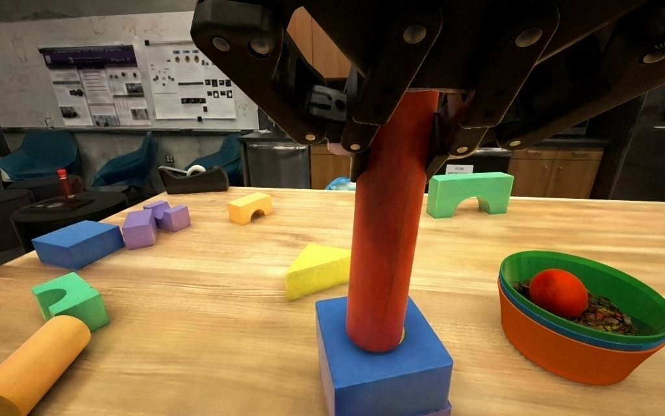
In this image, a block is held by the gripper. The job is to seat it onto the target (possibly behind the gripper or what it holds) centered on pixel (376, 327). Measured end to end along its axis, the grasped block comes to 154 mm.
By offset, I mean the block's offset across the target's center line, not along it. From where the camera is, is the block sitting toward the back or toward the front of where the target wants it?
front
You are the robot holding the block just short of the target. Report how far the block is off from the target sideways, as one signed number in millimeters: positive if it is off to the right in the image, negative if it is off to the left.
-2 mm
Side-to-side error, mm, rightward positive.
-2 mm
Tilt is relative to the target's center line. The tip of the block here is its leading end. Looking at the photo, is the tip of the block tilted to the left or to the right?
To the left.
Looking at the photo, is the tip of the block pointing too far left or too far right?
It's pointing too far left.
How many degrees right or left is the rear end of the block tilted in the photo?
3° right.
